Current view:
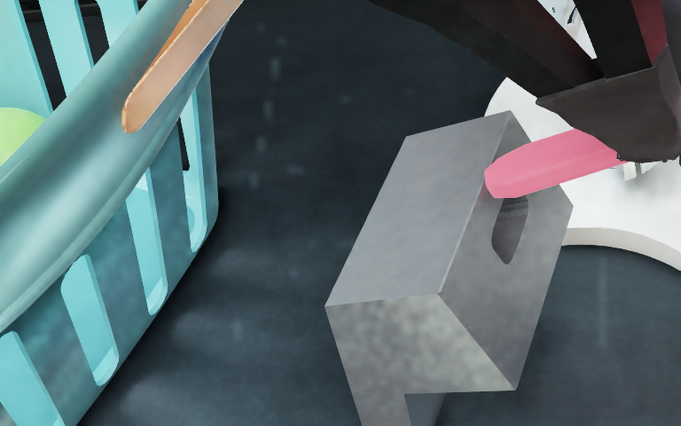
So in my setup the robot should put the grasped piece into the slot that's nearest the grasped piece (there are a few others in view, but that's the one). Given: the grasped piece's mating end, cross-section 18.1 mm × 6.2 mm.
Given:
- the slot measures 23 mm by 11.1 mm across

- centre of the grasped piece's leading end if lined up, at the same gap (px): (515, 221)
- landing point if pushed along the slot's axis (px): (486, 179)
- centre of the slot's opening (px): (510, 222)
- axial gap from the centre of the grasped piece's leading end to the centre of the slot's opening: 1.6 mm

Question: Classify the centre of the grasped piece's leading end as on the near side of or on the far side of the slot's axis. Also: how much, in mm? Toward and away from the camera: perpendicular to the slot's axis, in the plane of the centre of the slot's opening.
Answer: 7.8 mm to the near side

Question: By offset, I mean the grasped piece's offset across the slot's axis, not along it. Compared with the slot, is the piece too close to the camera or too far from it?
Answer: Too close

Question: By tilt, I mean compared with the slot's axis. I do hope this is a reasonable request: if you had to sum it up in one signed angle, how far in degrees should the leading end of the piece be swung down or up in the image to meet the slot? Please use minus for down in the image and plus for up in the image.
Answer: +3°
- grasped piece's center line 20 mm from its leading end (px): (559, 159)

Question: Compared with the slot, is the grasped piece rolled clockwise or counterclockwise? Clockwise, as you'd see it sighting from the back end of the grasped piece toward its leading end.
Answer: clockwise
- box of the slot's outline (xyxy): [491, 182, 528, 263]
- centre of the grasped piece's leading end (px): (491, 178)
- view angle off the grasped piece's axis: 55 deg

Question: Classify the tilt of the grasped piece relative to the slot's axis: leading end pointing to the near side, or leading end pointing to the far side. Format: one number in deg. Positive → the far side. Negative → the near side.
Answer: 3
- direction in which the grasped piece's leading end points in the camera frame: [-0.70, 0.19, 0.69]
